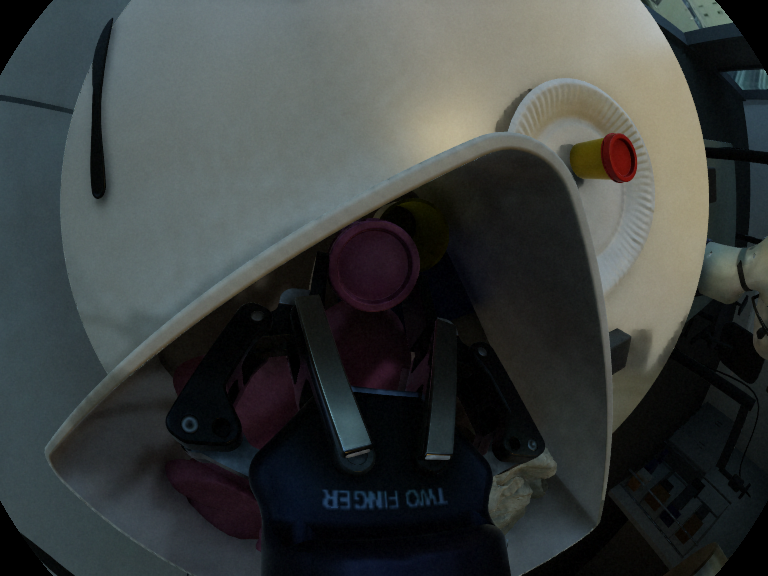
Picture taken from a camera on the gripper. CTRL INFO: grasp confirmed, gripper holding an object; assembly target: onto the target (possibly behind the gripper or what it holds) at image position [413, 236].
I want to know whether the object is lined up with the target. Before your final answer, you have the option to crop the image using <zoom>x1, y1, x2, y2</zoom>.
<zoom>170, 130, 450, 410</zoom>
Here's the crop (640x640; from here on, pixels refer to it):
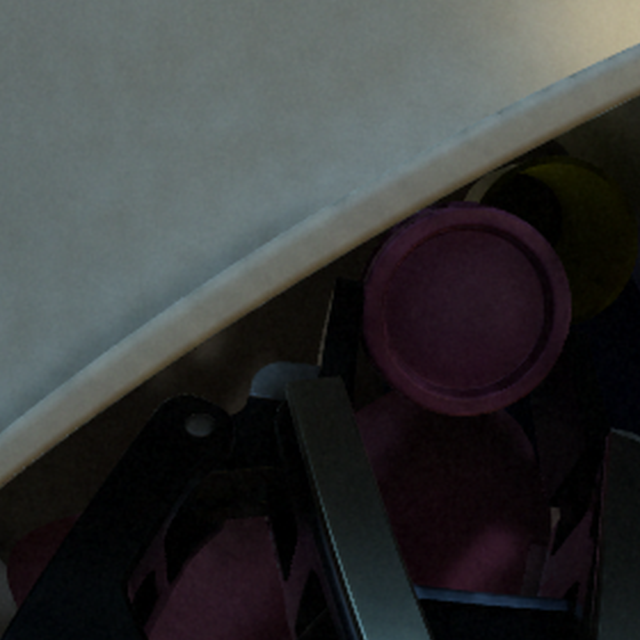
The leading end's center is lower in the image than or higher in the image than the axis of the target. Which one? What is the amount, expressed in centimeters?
lower, 1.25 cm
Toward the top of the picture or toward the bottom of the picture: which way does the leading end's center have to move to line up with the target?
up
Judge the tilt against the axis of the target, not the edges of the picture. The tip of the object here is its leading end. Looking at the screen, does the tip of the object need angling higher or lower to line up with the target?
Higher
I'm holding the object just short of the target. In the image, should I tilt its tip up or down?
Up
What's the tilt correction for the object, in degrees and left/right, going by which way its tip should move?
4.8° right
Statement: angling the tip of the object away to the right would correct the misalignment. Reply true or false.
true
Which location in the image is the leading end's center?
(461, 307)
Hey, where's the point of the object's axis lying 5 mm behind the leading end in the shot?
(466, 310)
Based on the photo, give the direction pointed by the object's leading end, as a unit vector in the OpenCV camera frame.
[-0.24, -0.21, 0.95]
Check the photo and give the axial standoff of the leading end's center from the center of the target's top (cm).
1.49 cm
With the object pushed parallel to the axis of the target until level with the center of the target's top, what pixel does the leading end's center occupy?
(454, 294)
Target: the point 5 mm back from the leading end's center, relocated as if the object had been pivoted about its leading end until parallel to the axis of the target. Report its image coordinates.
(464, 312)
